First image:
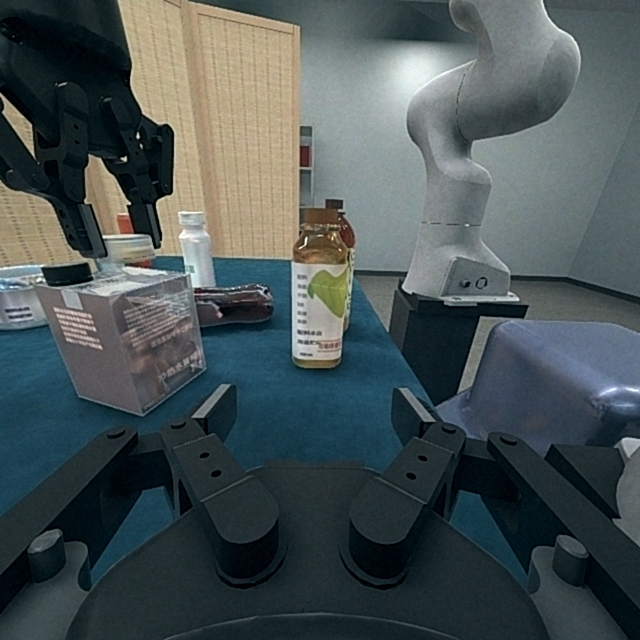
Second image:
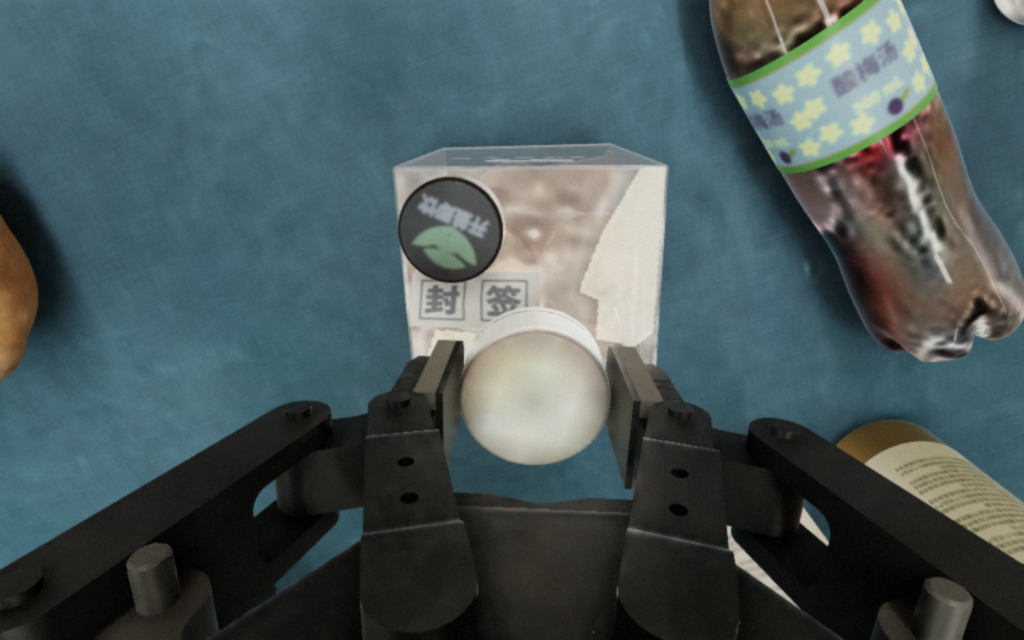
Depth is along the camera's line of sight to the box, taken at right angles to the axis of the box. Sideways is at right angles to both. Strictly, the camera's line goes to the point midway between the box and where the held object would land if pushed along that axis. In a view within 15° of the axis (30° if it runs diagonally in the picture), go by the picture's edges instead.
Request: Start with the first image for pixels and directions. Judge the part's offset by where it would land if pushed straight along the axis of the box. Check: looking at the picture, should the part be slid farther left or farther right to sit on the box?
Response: Farther left
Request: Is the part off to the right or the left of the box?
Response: It's off to the right.
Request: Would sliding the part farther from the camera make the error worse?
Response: No
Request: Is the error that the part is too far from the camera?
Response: No
